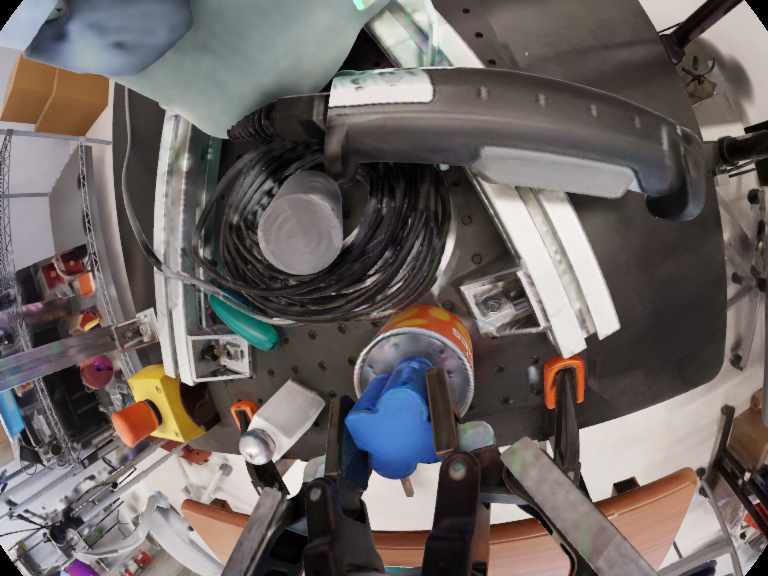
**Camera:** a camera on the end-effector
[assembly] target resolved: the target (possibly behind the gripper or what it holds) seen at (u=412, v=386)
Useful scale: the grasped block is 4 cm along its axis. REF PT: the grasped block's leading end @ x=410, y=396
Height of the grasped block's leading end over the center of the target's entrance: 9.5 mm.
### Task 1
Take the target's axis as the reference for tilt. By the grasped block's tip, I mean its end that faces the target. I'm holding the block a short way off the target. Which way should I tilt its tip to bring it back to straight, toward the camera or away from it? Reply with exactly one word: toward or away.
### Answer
toward
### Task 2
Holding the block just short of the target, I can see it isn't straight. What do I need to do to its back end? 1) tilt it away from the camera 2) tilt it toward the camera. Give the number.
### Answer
1
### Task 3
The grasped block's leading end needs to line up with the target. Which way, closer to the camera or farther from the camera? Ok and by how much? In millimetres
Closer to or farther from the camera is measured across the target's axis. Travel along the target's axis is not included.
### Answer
Closer, 1 mm
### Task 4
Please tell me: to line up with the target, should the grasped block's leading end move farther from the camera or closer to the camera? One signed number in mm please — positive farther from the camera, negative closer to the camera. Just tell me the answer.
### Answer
-1
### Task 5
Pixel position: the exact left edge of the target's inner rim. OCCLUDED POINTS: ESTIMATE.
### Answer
x=360, y=369
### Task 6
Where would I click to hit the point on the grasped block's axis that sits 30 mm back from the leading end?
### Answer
x=401, y=425
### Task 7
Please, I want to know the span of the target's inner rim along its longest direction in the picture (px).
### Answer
108 px
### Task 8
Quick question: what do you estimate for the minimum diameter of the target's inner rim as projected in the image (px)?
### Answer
95 px
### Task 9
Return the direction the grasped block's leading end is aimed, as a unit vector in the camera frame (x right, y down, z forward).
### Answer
[0.21, -0.09, 0.97]
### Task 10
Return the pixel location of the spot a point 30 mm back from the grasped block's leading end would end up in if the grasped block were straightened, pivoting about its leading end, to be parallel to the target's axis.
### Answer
x=399, y=430
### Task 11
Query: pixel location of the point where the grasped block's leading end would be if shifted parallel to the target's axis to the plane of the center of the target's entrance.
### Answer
x=413, y=387
